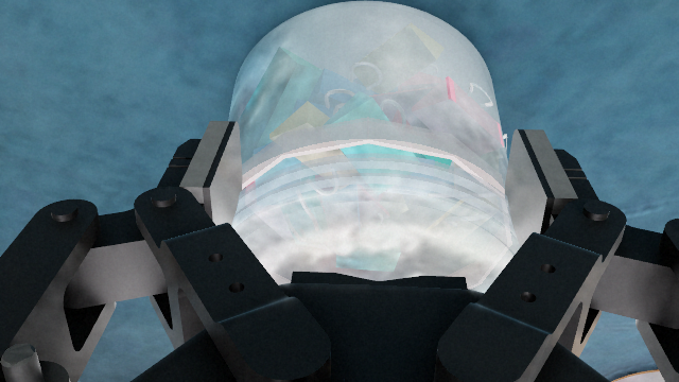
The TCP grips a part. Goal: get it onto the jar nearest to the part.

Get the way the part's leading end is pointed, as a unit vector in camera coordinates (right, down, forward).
[0.03, -0.71, 0.70]
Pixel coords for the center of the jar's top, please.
(364, 243)
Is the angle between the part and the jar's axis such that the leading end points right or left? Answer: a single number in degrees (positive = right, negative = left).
1
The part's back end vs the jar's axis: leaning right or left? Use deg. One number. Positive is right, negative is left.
-1
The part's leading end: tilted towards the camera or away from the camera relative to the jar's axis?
away
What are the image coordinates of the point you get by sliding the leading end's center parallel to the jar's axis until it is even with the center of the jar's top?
(368, 242)
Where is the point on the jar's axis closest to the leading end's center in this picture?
(364, 276)
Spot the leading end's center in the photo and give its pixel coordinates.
(369, 275)
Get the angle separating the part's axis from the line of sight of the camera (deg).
53 deg
